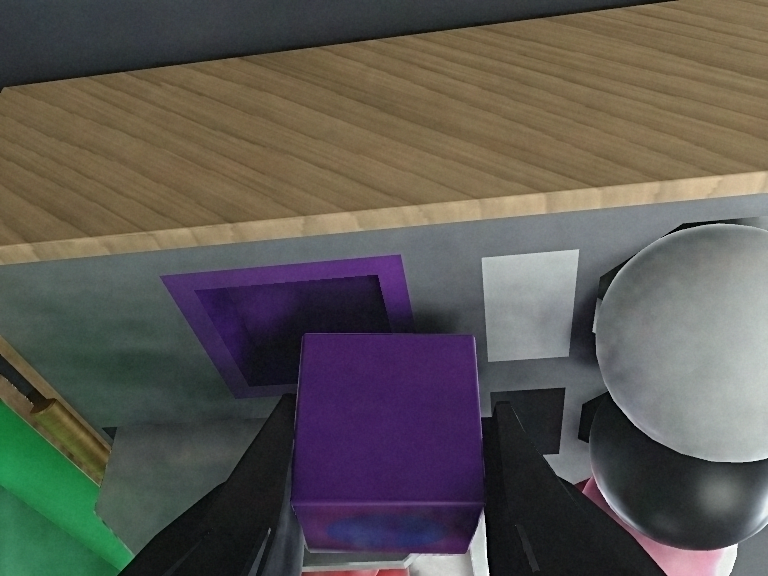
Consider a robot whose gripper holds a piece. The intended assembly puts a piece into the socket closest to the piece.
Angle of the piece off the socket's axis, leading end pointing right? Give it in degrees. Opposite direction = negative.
-1
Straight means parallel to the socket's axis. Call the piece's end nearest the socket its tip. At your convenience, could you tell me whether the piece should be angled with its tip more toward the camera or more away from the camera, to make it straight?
Away
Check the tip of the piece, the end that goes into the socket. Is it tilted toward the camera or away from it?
Toward the camera
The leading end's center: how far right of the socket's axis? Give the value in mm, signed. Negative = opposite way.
11.9
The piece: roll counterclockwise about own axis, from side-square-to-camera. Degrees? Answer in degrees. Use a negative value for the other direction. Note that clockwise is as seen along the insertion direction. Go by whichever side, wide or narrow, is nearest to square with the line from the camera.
0
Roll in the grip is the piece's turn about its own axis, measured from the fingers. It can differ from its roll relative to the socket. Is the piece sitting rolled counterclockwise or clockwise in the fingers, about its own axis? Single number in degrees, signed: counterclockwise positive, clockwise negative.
0
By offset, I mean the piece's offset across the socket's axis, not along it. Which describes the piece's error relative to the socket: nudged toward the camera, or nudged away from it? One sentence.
It's nudged toward the camera.
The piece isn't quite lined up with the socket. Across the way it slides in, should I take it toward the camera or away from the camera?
away
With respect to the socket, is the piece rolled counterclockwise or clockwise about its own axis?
clockwise
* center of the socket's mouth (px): (306, 336)
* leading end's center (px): (388, 371)
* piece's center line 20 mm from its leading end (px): (387, 515)
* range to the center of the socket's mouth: 10.2 cm
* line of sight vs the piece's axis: 63 degrees
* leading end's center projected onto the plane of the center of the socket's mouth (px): (388, 336)
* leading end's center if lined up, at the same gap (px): (303, 371)
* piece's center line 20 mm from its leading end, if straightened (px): (386, 510)
